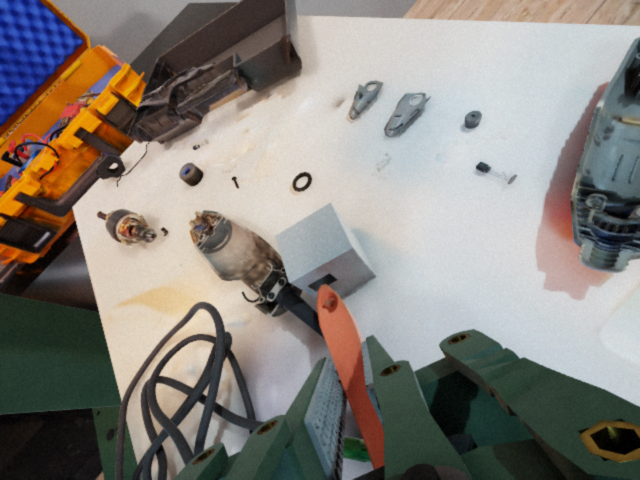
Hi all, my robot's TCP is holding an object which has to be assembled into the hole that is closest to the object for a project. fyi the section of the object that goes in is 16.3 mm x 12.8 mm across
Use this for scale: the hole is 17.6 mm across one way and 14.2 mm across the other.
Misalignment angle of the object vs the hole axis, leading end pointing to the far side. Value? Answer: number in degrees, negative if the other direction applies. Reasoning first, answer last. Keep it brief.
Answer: If it were straight, the object would be seen about 66° from end-on
It's seen about 53° from end-on
Its back end leans 66 - 53 = 13° to the near side, so its leading end points to the far side
So: 13
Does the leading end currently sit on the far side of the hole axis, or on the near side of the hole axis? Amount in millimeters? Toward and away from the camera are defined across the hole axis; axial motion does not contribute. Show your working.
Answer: Leading end at [325, 289], hole at [322, 282]
Gap along the axis ≈ 3.4 mm
Pushed straight in, it lands at [324, 284]
Its miss has a component of 2.5 px to the far side
Scale that way ≈ 0.64 px/mm
Offset = 2.5 / 0.64 = 3.9 mm
So: far side, 3.9 mm
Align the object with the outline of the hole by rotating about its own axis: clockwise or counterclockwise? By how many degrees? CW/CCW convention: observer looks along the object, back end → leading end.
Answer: counterclockwise, 8°
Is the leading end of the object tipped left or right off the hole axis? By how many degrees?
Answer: right, 2°
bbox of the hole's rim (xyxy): [306, 273, 337, 291]
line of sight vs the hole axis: 64°
